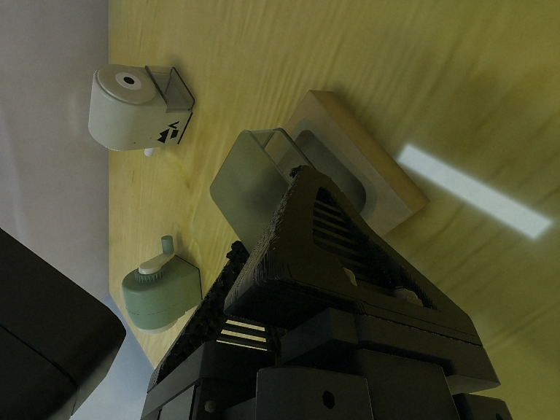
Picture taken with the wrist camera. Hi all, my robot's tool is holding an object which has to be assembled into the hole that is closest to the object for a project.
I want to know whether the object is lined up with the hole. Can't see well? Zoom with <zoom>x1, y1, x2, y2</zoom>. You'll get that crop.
<zoom>180, 70, 450, 340</zoom>
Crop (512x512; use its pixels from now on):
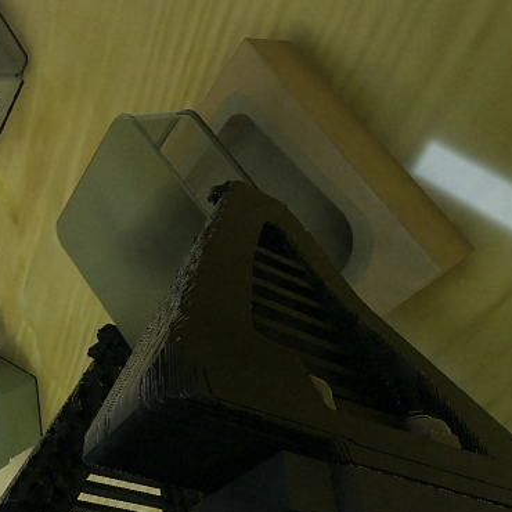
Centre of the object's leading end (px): [205, 241]
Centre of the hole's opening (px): [251, 226]
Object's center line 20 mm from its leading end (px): [155, 260]
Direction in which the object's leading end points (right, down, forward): [0.64, -0.26, 0.72]
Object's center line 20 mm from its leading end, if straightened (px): [154, 259]
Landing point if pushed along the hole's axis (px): [269, 219]
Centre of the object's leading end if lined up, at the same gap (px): [186, 249]
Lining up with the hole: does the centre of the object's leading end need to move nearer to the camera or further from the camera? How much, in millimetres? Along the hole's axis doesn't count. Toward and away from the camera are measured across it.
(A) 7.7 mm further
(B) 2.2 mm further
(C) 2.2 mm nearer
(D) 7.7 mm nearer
A
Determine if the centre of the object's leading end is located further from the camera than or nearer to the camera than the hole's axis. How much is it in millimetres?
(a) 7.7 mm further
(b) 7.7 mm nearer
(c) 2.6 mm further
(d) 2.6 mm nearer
b
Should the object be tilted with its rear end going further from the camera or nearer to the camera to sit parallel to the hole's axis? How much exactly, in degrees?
Further, 1°
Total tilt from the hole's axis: 1°
